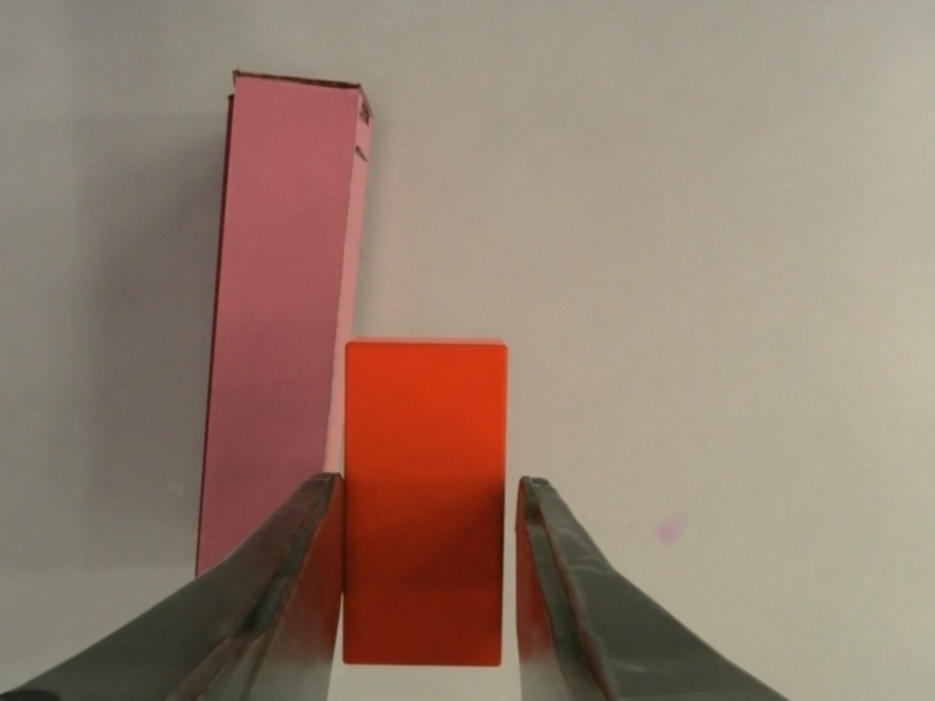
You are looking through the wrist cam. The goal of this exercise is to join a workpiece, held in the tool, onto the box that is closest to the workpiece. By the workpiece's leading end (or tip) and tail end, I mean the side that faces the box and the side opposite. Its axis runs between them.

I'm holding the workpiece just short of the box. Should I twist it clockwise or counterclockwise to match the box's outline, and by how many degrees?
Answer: Clockwise, 5 degrees.
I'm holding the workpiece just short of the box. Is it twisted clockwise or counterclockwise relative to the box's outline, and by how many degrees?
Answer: Counterclockwise, 5 degrees.
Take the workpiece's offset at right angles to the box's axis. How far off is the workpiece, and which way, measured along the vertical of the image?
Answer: 9.7 mm toward the bottom
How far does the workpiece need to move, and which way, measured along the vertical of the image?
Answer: 9.7 mm toward the top
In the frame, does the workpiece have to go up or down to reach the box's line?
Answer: It has to go up in the frame.
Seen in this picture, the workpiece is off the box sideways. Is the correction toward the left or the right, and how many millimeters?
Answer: Toward the left, 33.8 mm
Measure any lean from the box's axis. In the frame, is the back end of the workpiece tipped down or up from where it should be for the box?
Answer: up
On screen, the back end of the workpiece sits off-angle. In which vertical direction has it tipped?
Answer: Up
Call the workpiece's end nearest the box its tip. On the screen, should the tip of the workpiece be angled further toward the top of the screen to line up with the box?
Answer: Yes
